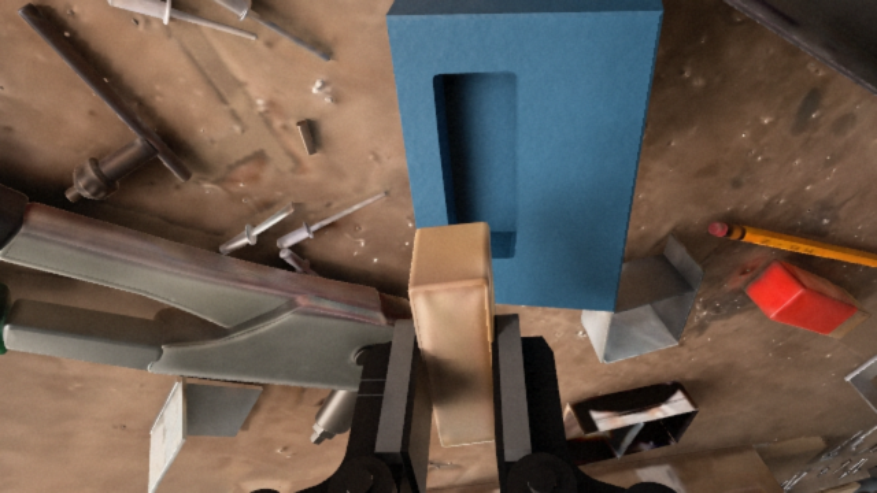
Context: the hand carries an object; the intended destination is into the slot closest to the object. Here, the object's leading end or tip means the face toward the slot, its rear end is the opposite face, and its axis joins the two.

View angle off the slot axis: 36.6°
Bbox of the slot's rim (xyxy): [431, 72, 517, 261]
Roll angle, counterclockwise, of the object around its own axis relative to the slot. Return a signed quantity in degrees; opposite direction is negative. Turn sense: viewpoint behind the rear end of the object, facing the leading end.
+2.1
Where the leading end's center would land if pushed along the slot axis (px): [479, 229]
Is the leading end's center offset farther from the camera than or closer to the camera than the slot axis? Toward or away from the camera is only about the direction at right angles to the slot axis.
Farther
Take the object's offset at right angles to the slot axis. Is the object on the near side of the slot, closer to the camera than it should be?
No
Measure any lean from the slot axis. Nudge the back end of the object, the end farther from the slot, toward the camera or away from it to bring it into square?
Away from it
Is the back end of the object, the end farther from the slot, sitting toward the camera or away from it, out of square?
Toward the camera
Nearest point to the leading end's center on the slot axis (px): [461, 261]
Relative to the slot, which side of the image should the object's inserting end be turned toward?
Right
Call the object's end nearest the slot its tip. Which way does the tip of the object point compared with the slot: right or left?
Left
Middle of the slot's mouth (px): [478, 177]
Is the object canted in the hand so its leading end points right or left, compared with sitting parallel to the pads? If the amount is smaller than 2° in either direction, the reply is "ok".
ok
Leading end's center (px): [463, 314]
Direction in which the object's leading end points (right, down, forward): [0.05, -0.62, 0.78]
